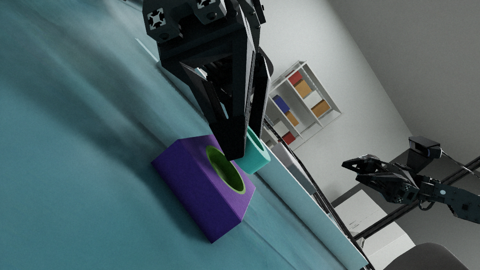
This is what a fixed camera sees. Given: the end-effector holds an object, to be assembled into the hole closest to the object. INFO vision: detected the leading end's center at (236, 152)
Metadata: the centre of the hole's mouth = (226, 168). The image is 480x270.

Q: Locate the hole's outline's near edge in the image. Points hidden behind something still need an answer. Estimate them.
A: (219, 174)
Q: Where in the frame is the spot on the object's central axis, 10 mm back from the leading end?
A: (246, 145)
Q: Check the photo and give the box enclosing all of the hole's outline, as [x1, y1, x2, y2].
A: [208, 147, 243, 191]
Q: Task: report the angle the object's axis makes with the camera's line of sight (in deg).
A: 75.9
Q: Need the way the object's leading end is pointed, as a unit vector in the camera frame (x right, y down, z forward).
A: [-0.78, 0.59, 0.19]
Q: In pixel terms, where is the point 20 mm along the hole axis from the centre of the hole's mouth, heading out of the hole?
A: (244, 154)
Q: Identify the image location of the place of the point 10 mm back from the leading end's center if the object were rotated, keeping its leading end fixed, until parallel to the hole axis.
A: (245, 145)
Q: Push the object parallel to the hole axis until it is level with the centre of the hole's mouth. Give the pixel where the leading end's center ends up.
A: (222, 163)
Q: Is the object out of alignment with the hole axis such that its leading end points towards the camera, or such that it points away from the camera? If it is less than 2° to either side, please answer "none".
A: none
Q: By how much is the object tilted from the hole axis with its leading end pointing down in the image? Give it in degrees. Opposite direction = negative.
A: -2.3
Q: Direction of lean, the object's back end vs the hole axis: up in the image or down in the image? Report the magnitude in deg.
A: 2.3° down
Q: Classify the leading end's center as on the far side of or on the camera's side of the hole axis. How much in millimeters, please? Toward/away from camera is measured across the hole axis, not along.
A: Unclear from this view: probably between 4.0 mm to the camera's side and 7.0 mm to the far side. I'd look again from closer, or from another side.
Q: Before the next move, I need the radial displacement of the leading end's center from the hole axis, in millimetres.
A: 5.2
